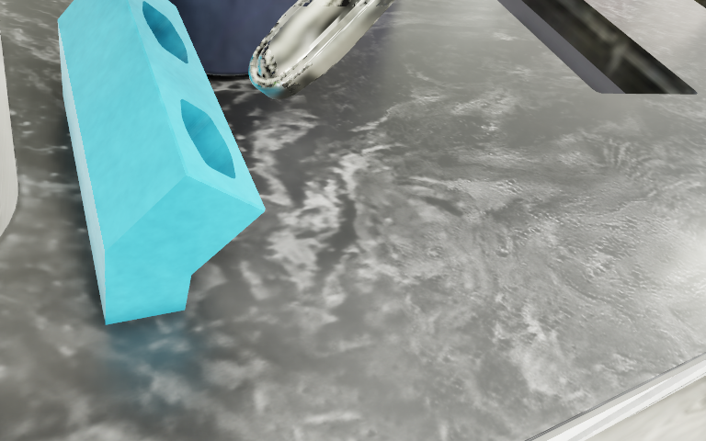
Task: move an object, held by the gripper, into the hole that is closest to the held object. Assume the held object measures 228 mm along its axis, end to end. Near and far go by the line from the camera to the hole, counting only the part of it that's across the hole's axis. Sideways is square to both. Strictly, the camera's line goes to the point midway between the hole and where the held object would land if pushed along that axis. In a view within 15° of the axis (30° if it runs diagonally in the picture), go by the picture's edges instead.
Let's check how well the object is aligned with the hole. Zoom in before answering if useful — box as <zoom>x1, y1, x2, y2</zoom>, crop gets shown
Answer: <zoom>180, 0, 440, 260</zoom>
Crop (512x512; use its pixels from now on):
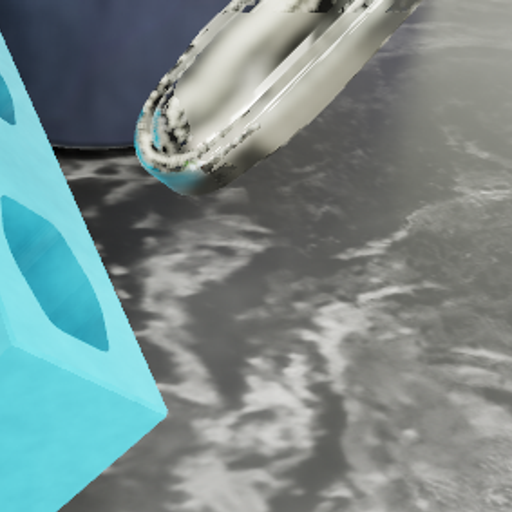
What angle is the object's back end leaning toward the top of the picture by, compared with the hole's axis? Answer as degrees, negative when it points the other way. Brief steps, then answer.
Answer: Leading end at (152, 171)
20 mm back along its center line: (266, 63)
If it were straight, that would be at (265, 62)
The difference has a component of 1.9 px toward the bottom of the picture
At about 8.47 px/mm, that's 1.9 / 8.47 = 0.2 mm
Its back end leans asin(0.2 / 20) = 1° that way, so its leading end points toward the top of the picture
=> -1
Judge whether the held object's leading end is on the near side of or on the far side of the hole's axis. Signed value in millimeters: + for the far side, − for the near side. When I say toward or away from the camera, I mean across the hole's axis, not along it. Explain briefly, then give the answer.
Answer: Leading end at (152, 171), hole at (54, 271)
Gap along the axis ≈ 18.2 mm
Pushed straight in, it lands at (57, 262)
Its miss has a component of 8.1 px to the far side
Scale that way ≈ 2.7 px/mm
Offset = 8.1 / 2.7 = 3.0 mm
=> 3.0
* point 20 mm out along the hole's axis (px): (161, 168)
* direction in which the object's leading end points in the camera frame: [-0.76, 0.60, 0.26]
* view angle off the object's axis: 76 degrees
